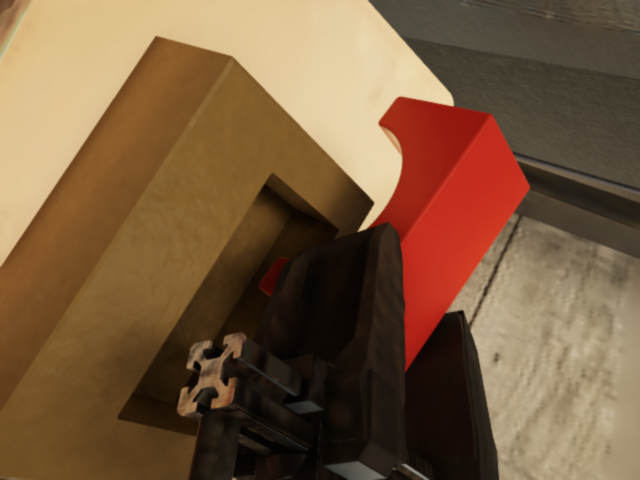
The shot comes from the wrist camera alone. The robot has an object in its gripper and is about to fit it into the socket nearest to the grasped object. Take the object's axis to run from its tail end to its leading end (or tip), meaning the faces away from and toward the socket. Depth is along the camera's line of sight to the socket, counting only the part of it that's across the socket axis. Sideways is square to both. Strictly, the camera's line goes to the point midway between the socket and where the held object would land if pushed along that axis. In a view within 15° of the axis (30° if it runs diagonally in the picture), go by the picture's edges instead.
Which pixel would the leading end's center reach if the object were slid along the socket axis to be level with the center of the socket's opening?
[345, 212]
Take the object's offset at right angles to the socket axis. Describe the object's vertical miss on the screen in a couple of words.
Too far up
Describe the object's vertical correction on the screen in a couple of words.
Move it down
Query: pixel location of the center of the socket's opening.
[239, 314]
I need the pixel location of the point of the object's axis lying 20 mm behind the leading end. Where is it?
[411, 241]
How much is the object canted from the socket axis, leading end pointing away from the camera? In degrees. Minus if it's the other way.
7
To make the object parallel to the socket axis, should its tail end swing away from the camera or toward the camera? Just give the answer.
away
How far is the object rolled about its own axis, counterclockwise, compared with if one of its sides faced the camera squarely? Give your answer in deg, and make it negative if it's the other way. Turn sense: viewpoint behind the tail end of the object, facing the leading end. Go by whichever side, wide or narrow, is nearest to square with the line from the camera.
-17
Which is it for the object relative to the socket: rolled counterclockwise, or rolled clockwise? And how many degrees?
clockwise, 5°
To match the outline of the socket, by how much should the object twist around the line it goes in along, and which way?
Anticlockwise, 5°.
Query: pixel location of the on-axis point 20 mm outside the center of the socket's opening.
[293, 352]
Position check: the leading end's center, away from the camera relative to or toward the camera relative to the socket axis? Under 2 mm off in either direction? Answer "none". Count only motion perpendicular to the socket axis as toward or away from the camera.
away
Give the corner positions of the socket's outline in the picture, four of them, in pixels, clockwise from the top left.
[271, 171], [339, 229], [211, 439], [115, 418]
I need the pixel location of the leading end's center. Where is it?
[356, 217]
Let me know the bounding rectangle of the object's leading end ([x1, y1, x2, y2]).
[255, 93, 441, 333]
